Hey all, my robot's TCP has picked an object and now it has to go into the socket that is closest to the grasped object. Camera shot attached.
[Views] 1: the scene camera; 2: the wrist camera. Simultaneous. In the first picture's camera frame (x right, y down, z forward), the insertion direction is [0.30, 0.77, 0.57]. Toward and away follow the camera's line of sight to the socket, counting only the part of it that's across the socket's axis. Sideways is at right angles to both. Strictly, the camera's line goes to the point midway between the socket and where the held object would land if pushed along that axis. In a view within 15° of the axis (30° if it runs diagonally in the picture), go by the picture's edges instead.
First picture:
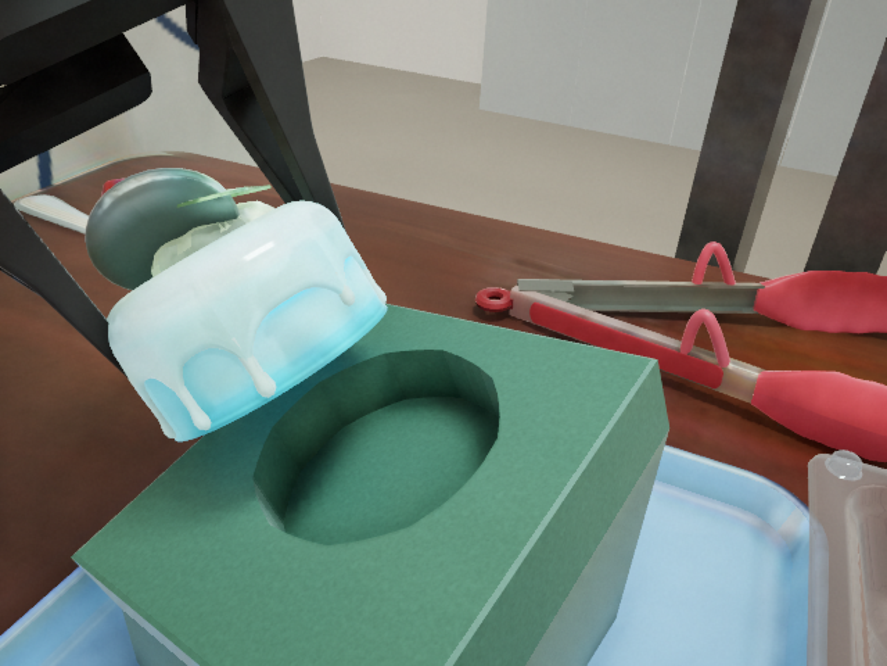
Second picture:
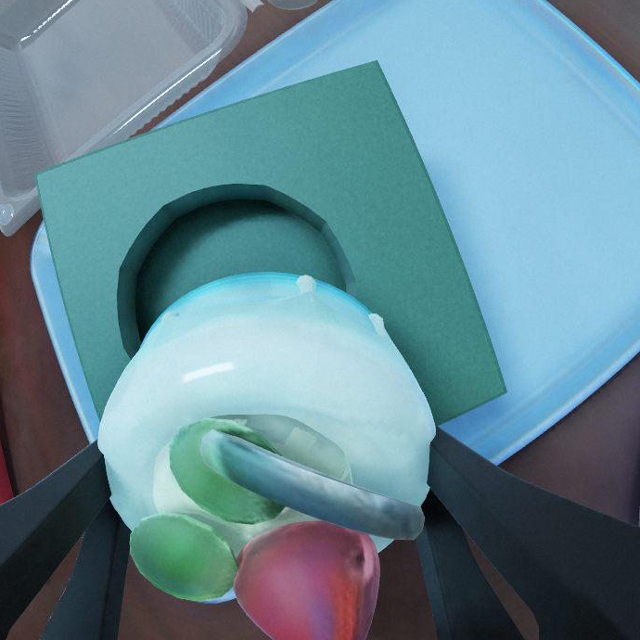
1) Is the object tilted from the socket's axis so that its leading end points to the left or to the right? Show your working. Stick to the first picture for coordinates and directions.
Leading end at x=283, y=369
50 mm back along its center line: x=179, y=208
If it were straight, that would be at x=194, y=211
The difference has a component of 15.3 px to the left
At about 4.15 px/mm, that's 15.3 / 4.15 = 3.7 mm
Its rear end leans asin(3.7 / 50) = 4° that way, so its leading end points to the right
So: right

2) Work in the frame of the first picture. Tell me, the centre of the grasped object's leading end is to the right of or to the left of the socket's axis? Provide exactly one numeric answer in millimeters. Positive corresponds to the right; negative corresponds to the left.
-13.1

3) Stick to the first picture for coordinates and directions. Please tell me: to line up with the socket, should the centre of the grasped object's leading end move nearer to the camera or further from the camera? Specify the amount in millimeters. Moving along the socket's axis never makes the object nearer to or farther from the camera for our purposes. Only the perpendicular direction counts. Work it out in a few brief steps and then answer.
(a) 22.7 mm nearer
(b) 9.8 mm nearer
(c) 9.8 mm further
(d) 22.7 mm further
Leading end at x=283, y=369, socket at x=374, y=434
Gap along the axis ≈ 17.2 mm
Pushed straight in, it lands at x=308, y=413
Its miss has a component of 50.0 px further from the camera
Scale that way ≈ 2.2 px/mm
Offset = 50.0 / 2.2 = 22.7 mm
So: a

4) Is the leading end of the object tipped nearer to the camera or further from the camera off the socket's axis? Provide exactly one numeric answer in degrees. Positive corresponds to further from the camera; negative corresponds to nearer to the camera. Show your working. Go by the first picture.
If it were straight, the object would be seen about 58° from end-on
It's seen about 82° from end-on
Its rear end leans 82 - 58 = 24° further from the camera, so its leading end points nearer to the camera
So: -24

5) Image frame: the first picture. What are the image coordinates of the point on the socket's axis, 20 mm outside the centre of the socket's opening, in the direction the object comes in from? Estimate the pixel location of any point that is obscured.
x=346, y=378

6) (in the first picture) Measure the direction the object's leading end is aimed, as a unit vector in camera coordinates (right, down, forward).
[0.49, 0.84, 0.22]

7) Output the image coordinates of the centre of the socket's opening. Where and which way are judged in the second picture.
x=234, y=302

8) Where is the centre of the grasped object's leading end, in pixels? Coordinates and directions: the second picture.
x=267, y=398

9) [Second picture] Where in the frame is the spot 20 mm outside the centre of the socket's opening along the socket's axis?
x=227, y=299

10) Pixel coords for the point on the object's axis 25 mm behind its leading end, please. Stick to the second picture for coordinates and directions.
x=267, y=463

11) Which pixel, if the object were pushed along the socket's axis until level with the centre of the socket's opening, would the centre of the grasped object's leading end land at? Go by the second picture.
x=268, y=388
